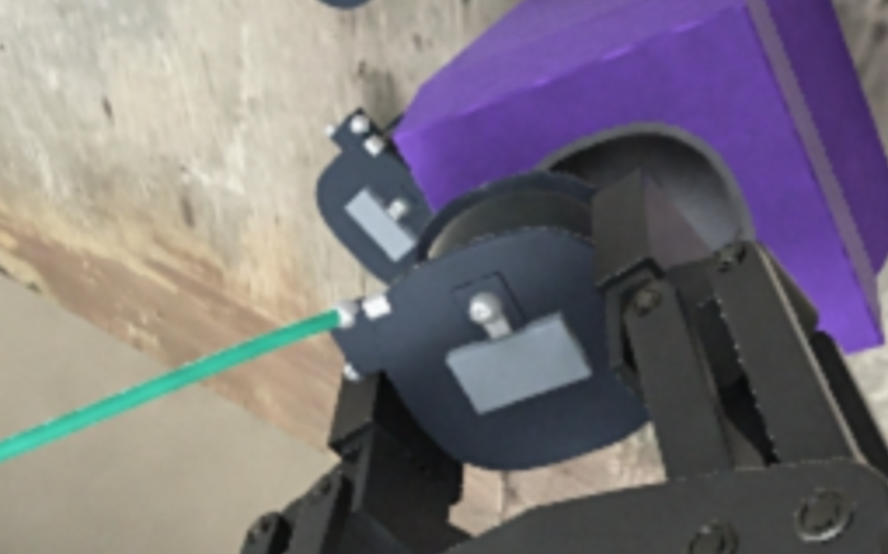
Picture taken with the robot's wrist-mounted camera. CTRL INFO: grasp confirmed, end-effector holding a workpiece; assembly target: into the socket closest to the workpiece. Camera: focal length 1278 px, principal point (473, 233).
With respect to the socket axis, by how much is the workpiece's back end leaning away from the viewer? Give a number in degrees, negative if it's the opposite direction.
-2
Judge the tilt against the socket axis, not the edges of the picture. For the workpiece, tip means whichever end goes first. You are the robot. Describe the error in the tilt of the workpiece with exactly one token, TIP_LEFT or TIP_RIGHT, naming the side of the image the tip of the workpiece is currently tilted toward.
TIP_LEFT
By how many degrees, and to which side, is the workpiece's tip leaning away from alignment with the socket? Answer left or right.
4 degrees, left
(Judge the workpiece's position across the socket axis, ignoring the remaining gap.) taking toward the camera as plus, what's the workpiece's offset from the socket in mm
+2.2 mm
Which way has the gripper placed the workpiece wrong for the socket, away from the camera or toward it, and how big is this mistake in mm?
Toward the camera, 2.2 mm.
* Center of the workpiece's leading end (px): (532, 272)
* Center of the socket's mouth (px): (635, 229)
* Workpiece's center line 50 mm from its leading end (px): (497, 510)
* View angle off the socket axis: 30 degrees
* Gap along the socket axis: 22.1 mm
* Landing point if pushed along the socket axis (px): (554, 198)
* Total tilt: 5 degrees
